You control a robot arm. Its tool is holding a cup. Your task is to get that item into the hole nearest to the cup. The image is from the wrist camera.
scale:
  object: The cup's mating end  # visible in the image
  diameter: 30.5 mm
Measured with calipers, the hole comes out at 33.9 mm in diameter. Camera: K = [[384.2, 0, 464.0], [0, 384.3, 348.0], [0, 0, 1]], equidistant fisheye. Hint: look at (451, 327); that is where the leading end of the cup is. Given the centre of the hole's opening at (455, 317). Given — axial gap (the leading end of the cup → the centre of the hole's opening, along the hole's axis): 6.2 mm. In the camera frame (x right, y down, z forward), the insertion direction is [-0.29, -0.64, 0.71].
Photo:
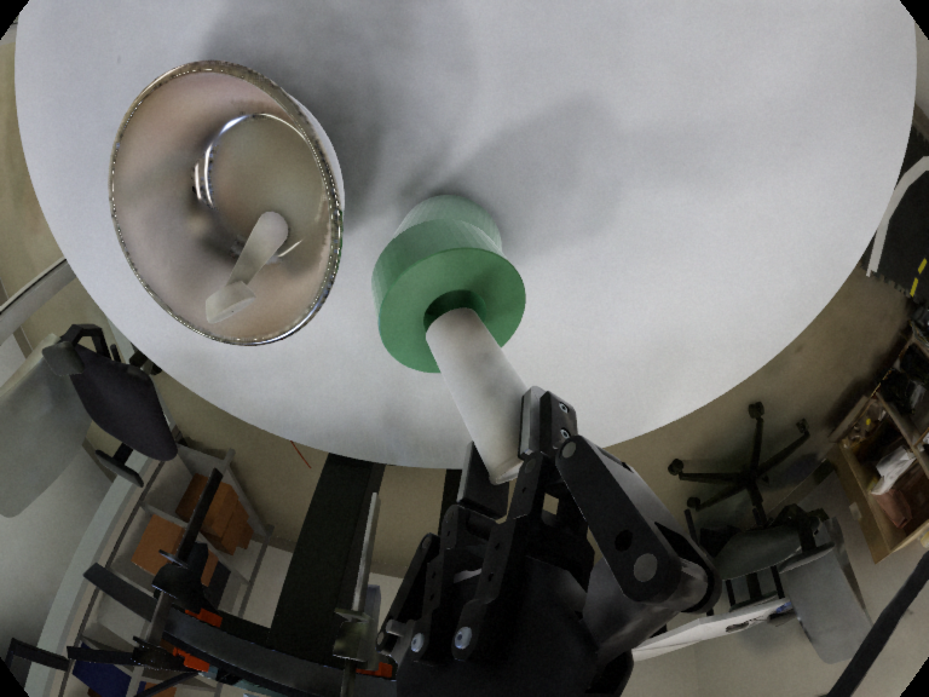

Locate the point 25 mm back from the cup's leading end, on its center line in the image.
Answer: (474, 366)

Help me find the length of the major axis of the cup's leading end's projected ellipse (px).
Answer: 57

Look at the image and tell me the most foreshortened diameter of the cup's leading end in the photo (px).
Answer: 30

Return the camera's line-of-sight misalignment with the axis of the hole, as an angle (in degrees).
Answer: 40

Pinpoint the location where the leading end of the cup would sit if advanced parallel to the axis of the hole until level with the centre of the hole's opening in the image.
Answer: (448, 319)

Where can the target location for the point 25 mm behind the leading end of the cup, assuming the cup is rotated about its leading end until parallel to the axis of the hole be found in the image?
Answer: (466, 360)

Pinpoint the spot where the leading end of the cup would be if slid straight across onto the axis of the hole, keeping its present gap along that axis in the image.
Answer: (458, 324)

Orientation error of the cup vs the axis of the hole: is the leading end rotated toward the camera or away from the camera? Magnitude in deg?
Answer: 17 degrees toward

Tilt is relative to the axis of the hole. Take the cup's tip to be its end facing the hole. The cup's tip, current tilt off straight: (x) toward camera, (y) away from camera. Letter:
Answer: x
